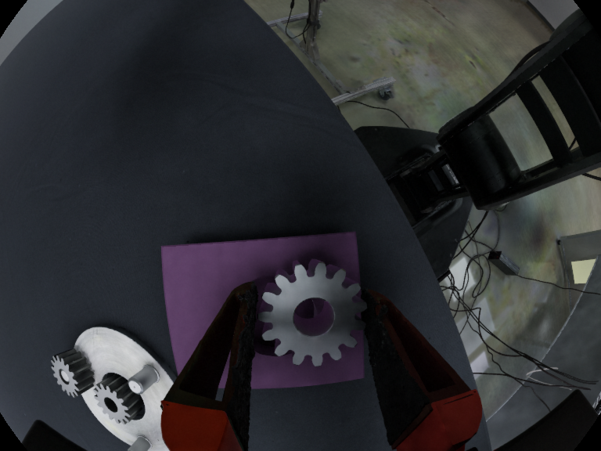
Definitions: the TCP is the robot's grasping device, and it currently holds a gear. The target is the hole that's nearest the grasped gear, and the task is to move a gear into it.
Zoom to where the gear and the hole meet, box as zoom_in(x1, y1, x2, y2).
zoom_in(170, 160, 440, 430)
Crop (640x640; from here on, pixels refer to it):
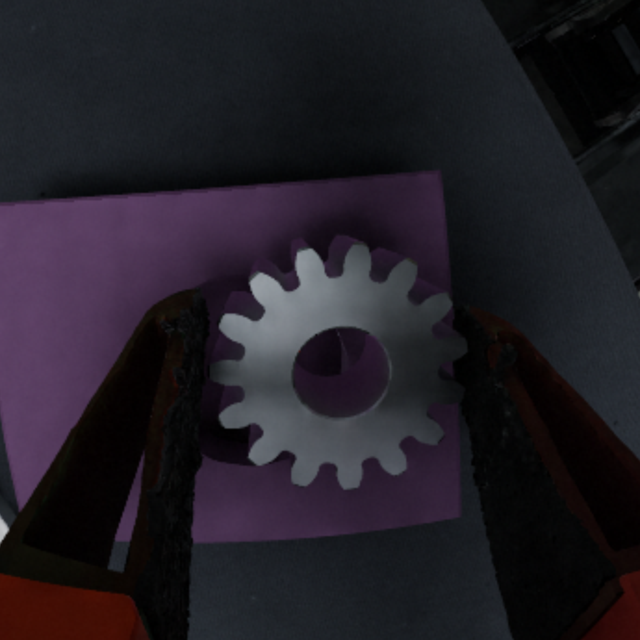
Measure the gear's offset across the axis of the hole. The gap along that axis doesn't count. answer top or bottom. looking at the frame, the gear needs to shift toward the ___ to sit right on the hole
bottom
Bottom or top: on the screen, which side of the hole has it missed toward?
top
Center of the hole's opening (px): (246, 373)
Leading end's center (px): (327, 339)
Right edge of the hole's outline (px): (348, 373)
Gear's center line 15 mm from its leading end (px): (335, 358)
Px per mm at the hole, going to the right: 4.4
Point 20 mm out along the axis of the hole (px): (239, 398)
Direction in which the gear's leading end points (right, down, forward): [-0.07, 0.09, 0.99]
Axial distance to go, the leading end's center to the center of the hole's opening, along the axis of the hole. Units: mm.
Can't tell exactly from nearly end-on: probably 14 to 28 mm. A side view would help.
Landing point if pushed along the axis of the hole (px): (322, 326)
